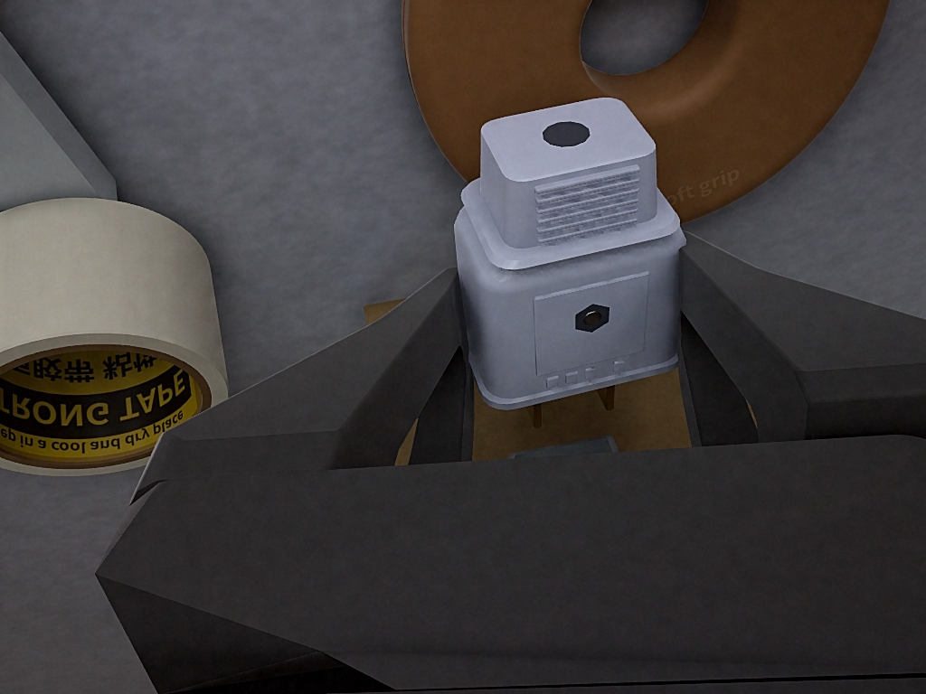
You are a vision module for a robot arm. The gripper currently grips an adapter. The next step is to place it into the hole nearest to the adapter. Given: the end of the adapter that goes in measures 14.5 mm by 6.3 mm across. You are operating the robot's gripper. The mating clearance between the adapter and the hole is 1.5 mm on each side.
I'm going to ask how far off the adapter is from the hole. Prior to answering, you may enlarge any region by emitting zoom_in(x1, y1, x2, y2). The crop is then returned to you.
zoom_in(340, 130, 850, 640)
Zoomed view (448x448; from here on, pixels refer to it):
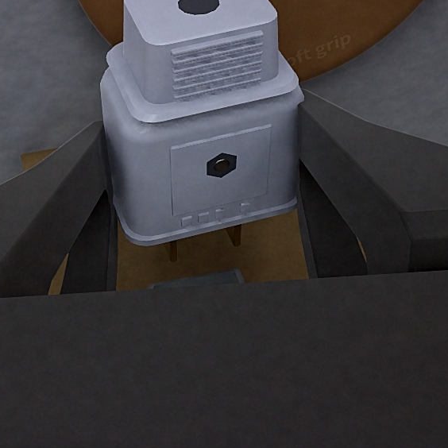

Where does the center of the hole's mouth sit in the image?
(199, 294)

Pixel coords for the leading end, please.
(201, 243)

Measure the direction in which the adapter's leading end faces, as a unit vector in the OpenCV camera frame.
[0.08, 0.72, 0.68]

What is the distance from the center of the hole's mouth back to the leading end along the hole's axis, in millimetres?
11.6 mm

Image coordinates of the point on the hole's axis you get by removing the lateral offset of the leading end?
(199, 255)

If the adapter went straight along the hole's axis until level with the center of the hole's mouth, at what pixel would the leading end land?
(200, 282)

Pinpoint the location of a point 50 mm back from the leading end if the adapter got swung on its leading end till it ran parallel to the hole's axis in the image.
(202, 24)

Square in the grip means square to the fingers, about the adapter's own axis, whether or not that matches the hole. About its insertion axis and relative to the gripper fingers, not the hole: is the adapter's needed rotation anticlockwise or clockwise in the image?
clockwise

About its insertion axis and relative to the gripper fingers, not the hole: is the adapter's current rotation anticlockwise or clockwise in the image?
anticlockwise

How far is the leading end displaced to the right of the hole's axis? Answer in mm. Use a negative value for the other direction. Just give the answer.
0.2

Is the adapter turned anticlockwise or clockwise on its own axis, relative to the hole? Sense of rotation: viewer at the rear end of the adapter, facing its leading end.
anticlockwise

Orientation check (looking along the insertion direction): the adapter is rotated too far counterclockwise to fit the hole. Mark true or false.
True

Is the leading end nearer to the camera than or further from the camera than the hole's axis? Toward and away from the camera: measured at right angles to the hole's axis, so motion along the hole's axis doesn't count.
further

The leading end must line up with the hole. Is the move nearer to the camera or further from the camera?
nearer

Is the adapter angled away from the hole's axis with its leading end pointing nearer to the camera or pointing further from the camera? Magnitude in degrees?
further, 1.5 degrees

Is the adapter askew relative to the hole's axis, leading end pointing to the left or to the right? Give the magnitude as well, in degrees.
right, 0.7 degrees

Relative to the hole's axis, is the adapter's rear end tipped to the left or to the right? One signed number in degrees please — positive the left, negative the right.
0.7
